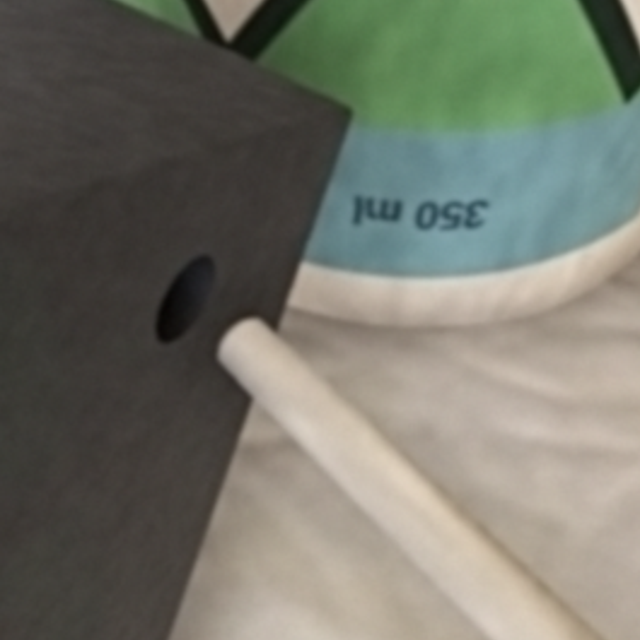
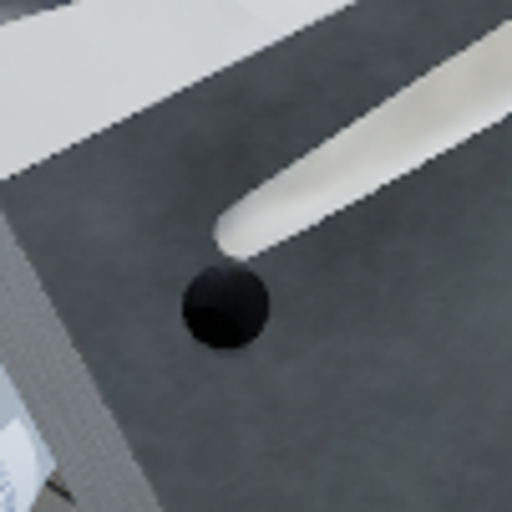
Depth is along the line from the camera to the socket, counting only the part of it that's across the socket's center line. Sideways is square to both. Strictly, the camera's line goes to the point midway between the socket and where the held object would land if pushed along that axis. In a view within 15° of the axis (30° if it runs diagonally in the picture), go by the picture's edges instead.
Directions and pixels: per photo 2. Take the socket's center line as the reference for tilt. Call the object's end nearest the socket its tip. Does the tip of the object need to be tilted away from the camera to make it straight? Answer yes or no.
yes

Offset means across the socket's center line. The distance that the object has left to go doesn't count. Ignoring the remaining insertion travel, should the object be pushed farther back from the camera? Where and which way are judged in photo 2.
No.

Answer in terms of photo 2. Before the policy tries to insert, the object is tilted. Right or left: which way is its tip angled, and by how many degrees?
Left, 12.8 degrees
